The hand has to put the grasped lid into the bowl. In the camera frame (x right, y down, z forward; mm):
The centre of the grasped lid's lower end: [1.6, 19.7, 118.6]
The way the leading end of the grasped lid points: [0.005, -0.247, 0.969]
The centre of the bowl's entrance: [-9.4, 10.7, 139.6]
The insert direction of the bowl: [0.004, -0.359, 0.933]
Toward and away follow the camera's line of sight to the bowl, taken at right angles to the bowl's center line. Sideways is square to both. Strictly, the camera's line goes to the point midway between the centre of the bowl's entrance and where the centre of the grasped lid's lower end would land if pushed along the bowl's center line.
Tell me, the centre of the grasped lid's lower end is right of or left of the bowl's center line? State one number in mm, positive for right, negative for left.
11
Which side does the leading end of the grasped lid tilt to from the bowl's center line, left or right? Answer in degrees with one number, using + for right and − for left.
1
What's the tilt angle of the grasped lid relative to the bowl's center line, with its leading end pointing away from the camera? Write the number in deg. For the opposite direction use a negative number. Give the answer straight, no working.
7
